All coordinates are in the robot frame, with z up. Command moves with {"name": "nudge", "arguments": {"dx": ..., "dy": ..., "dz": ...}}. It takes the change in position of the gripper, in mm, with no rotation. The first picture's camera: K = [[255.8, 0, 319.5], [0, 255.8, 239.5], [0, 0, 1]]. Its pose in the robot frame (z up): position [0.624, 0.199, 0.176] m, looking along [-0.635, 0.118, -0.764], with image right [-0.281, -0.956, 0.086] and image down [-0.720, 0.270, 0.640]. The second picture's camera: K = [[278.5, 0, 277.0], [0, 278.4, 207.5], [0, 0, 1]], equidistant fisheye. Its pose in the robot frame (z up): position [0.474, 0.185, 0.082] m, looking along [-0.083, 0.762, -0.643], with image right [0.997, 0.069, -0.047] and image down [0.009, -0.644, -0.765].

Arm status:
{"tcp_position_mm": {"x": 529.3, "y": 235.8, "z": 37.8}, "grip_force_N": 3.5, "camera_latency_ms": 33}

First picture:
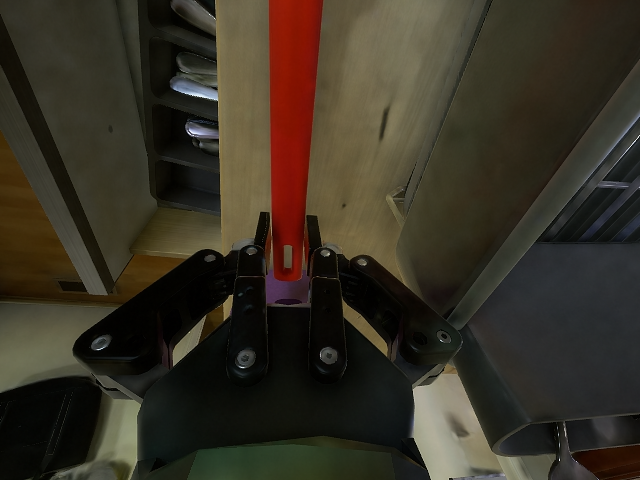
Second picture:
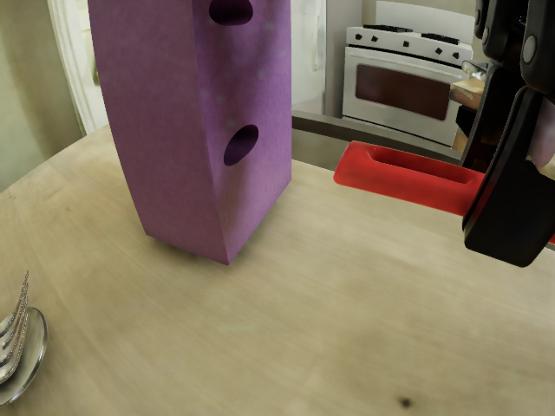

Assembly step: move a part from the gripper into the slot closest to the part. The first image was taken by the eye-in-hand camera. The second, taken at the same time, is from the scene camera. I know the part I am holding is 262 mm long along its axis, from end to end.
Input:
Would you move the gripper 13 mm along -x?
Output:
{"name": "nudge", "arguments": {"dx": -13.0, "dy": 0.0, "dz": 0.0}}
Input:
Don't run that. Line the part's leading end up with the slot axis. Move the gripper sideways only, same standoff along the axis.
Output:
{"name": "nudge", "arguments": {"dx": 0.2, "dy": 0.7, "dz": -0.5}}
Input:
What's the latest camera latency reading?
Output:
33 ms
